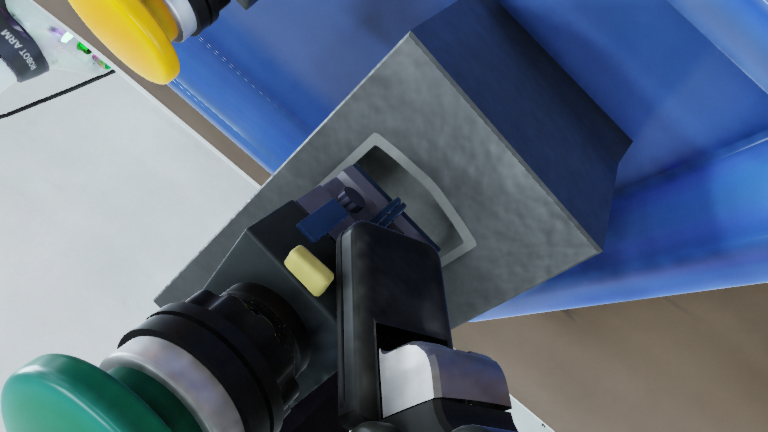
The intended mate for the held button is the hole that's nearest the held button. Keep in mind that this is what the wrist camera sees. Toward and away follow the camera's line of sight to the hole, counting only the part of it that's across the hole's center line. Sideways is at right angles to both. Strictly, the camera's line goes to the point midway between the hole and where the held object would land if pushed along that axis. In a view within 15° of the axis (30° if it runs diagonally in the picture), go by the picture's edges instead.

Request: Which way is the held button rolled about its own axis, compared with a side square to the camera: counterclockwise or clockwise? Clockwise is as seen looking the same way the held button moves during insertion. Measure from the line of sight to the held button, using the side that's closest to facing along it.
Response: Counterclockwise
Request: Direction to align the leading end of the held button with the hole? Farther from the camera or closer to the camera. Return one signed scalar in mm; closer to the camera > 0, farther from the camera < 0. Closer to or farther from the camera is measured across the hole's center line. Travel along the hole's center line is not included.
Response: -5.0
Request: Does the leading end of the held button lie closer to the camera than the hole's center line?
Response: Yes
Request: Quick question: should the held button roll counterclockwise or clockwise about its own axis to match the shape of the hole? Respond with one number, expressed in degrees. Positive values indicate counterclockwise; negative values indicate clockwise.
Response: -7
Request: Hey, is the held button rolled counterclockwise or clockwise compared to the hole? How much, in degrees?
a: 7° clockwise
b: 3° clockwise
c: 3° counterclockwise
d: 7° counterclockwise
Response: d
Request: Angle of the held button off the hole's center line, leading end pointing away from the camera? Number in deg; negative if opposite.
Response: 1
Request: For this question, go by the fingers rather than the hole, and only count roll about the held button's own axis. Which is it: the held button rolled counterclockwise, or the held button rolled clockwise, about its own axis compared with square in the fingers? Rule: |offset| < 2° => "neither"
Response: Counterclockwise
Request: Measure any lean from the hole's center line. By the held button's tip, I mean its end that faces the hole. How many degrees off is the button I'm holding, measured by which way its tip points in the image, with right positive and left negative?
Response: 6°
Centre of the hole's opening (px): (376, 227)
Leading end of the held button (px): (364, 241)
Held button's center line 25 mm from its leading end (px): (305, 293)
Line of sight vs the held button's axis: 41°
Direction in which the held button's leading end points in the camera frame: [0.46, -0.40, 0.79]
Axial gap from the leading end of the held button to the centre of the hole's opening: 13.1 mm
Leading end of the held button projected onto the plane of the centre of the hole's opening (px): (385, 215)
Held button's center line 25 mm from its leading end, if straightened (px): (313, 302)
